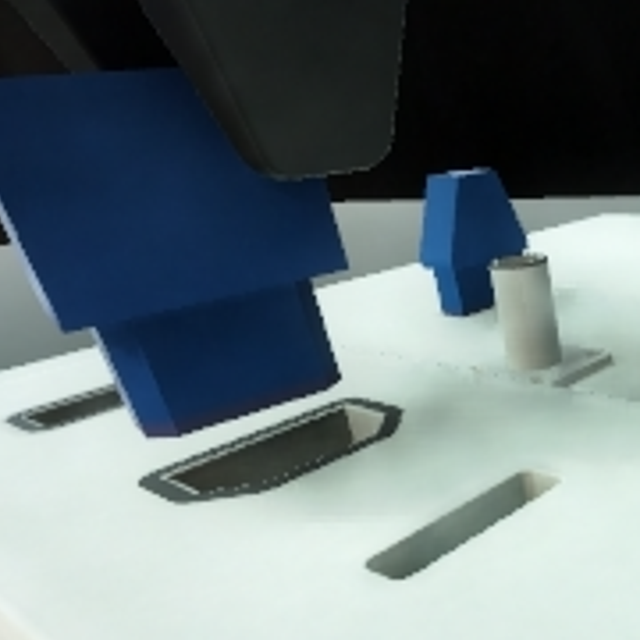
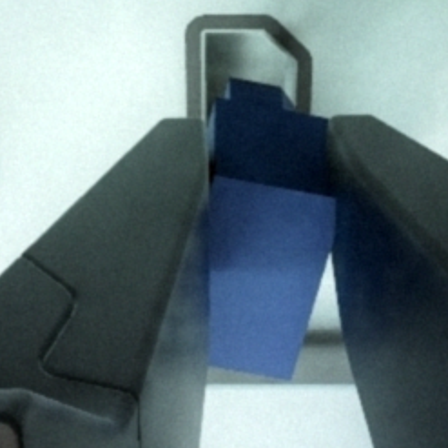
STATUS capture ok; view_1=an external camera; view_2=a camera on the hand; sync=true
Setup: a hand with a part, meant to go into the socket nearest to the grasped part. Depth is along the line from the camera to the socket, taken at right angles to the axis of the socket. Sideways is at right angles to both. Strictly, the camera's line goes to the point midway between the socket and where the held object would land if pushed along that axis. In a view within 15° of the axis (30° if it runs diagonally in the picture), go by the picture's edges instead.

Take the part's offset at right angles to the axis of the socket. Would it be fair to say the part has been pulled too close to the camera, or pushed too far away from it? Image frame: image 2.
pushed

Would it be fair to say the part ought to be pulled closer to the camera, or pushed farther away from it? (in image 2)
pulled

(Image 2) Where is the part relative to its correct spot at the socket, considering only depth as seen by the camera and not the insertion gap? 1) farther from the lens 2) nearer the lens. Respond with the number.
1
